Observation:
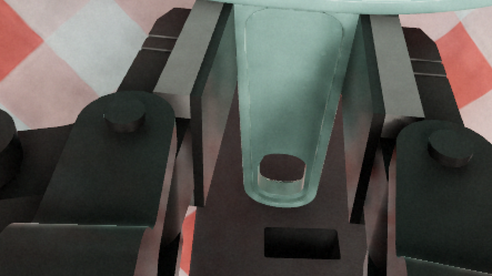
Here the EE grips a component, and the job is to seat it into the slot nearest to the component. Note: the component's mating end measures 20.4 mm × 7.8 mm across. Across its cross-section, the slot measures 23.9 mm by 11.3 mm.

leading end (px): (279, 196)
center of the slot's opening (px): (301, 242)
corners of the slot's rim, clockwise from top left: (263, 226), (336, 228), (341, 259), (264, 257)
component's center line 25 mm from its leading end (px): (283, 149)
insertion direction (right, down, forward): [-0.03, 0.77, 0.64]
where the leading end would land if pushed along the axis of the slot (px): (274, 240)
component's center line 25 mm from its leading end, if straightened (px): (285, 135)
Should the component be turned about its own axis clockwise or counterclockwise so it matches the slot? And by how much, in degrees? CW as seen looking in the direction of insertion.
6° counterclockwise
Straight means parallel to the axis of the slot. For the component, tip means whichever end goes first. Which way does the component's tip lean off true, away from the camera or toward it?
Away
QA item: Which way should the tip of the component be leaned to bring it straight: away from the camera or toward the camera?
The tip should be leaned 11° toward the camera.
